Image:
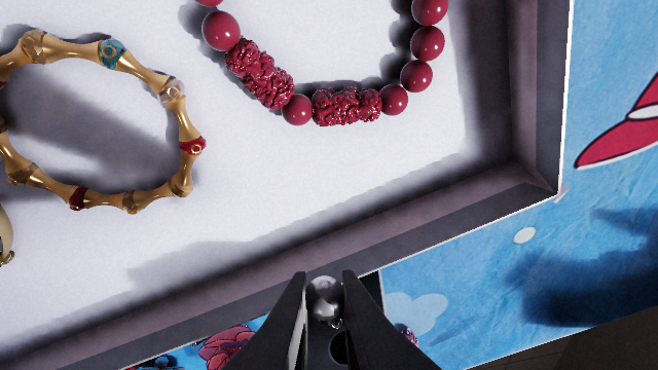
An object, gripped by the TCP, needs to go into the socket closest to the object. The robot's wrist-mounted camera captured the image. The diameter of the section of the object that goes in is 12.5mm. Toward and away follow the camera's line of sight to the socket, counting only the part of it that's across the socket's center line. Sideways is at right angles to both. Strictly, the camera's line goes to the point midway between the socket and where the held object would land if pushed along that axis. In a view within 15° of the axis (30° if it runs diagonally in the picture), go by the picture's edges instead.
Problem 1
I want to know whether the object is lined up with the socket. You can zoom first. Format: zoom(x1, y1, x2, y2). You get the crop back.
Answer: zoom(270, 220, 420, 370)
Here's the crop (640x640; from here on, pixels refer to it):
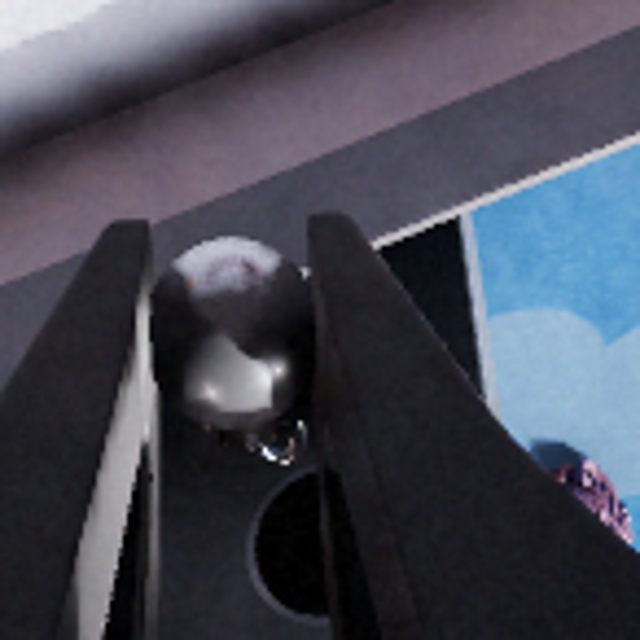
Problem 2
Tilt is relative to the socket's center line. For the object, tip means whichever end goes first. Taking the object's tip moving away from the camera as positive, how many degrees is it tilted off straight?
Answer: -3°
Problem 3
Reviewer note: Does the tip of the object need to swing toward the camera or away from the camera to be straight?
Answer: The tip needs to swing 3° away from the camera.
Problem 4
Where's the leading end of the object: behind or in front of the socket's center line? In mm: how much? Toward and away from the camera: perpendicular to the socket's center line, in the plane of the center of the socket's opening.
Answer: In front, 10 mm
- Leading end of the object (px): (286, 462)
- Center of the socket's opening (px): (326, 539)
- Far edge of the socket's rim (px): (299, 477)
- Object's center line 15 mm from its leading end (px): (236, 342)
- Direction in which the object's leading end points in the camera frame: [0.26, 0.82, 0.51]
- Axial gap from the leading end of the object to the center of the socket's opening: 29 mm
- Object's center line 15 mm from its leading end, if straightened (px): (238, 352)
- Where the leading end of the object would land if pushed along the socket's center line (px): (361, 634)
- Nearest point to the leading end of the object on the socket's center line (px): (252, 366)
